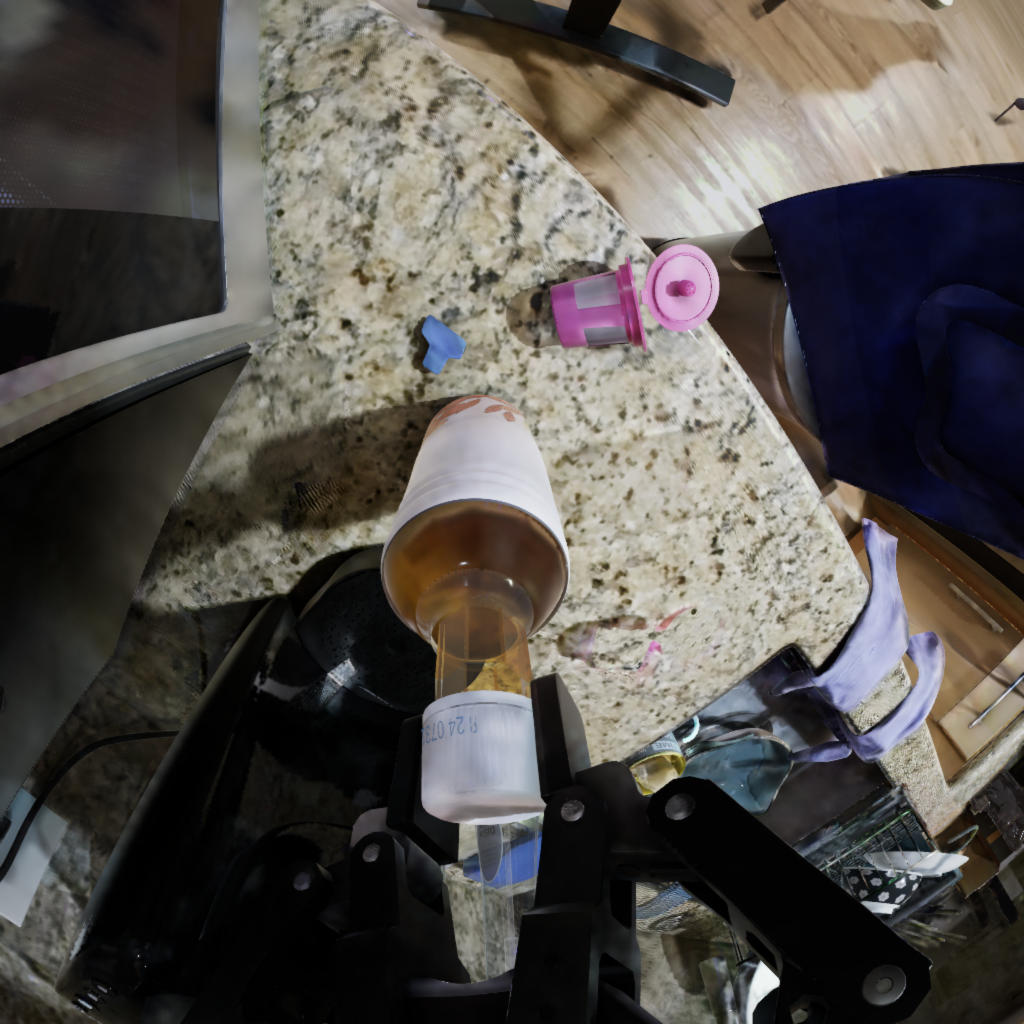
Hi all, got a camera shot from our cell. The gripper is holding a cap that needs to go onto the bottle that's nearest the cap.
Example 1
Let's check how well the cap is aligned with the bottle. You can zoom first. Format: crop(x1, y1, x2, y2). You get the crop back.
crop(360, 610, 600, 850)
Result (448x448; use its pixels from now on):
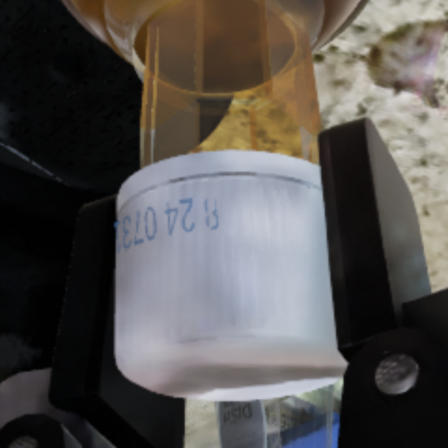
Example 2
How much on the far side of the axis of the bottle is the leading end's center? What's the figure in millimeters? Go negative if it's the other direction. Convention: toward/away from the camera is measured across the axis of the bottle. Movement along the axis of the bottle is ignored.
+4.9
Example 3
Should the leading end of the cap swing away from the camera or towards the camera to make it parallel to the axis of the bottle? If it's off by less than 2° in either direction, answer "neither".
away
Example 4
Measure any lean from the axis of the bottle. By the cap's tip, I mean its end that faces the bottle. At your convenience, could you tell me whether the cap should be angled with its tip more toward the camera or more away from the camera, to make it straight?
Away
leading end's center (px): (230, 202)
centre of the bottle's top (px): (230, 156)
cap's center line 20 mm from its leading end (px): (237, 341)
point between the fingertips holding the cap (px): (248, 200)
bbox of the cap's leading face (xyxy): [117, 148, 343, 247]
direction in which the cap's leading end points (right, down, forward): [-0.07, -0.65, 0.75]
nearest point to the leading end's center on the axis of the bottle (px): (230, 178)
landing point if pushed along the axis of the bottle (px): (230, 181)
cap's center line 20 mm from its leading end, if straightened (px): (233, 322)
